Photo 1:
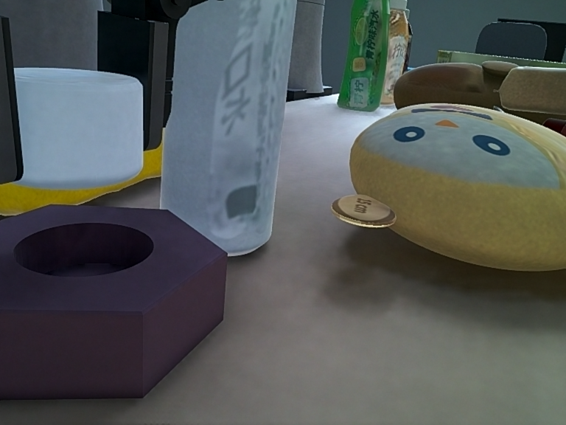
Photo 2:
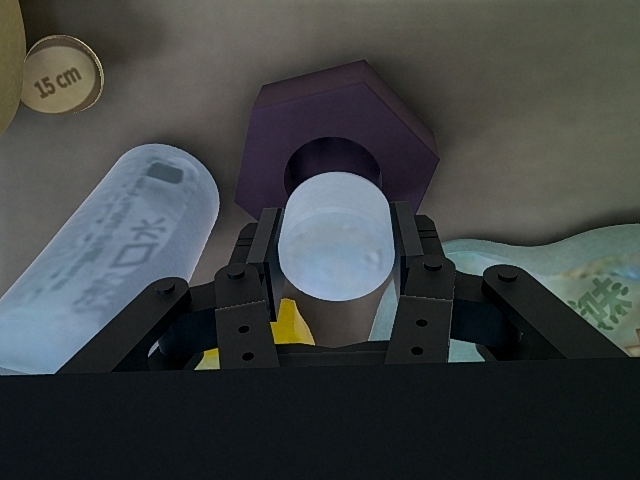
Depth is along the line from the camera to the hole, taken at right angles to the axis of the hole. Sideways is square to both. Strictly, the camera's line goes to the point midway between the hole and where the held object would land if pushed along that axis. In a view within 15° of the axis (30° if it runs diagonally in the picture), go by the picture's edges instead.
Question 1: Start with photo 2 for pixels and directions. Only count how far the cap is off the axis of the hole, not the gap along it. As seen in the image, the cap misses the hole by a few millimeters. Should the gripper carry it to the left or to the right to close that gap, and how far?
To the left, 3 mm

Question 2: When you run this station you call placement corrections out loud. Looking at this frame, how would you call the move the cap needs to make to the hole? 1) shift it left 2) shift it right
1

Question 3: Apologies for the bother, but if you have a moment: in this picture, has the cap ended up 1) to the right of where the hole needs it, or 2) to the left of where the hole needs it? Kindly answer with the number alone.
1
